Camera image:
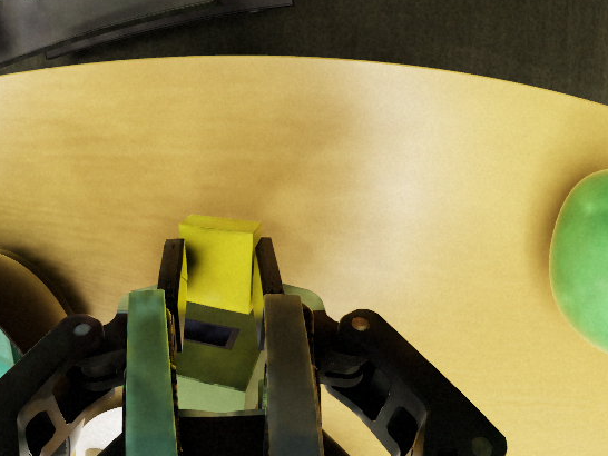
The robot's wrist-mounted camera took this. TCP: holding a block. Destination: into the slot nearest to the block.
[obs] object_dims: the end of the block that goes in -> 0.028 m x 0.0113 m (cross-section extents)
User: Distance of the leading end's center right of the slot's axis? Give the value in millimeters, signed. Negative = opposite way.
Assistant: 9.9

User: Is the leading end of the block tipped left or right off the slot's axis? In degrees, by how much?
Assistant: 1° right

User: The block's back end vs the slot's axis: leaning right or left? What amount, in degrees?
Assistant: 1° left

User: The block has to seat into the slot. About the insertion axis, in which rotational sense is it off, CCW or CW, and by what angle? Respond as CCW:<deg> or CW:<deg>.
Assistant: CW:5

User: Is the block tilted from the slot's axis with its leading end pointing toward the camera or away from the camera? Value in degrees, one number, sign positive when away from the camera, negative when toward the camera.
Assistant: -1

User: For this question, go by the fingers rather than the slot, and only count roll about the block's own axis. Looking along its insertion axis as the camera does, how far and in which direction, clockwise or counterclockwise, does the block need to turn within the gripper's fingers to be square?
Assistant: It needs to turn 24° counterclockwise in the fingers.

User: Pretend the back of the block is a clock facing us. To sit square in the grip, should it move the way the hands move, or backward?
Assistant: It should move backward, 24°.

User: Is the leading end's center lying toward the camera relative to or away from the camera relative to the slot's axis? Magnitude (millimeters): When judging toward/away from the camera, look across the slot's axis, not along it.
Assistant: 6.0 mm toward

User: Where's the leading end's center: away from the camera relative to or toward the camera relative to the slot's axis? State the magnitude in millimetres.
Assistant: 6.0 mm toward
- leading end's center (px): (220, 301)
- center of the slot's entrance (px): (195, 331)
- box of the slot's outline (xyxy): [158, 316, 232, 346]
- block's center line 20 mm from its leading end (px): (219, 254)

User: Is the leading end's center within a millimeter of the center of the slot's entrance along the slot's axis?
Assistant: no
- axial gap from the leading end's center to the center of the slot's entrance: 19.3 mm
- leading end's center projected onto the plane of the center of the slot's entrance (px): (219, 339)
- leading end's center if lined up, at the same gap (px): (195, 293)
